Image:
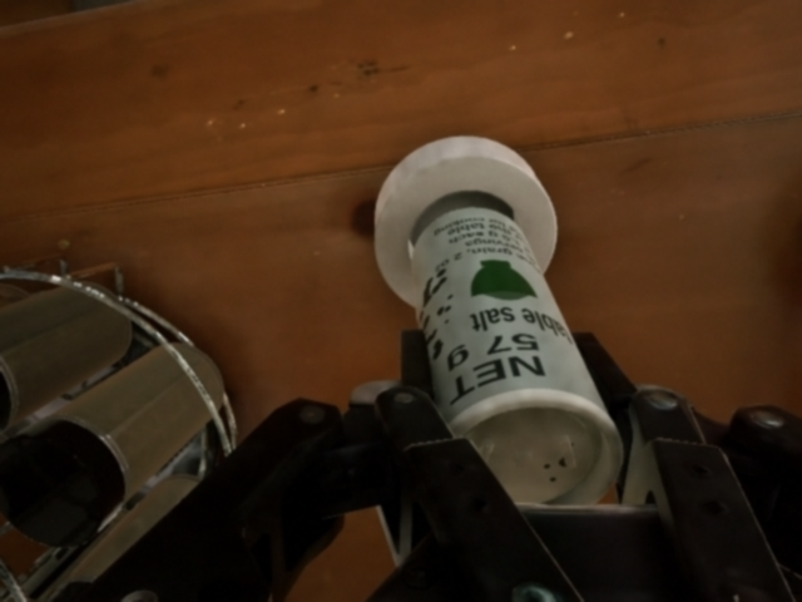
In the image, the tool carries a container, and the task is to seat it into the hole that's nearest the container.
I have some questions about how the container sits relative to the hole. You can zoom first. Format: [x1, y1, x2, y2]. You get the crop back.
[310, 130, 730, 550]
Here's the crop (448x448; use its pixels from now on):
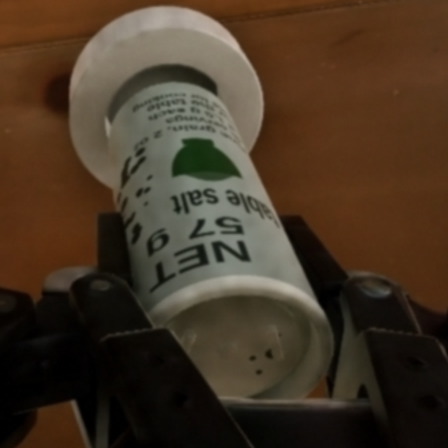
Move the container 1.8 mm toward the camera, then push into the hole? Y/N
No. That move goes the wrong way. Move the container 1.8 mm away from the camera. Then slide it straight in.
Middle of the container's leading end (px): (170, 138)
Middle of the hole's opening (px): (166, 120)
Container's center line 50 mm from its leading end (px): (193, 229)
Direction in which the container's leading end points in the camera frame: [-0.03, -0.53, 0.85]
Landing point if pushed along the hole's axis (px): (164, 116)
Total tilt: 0.5 degrees
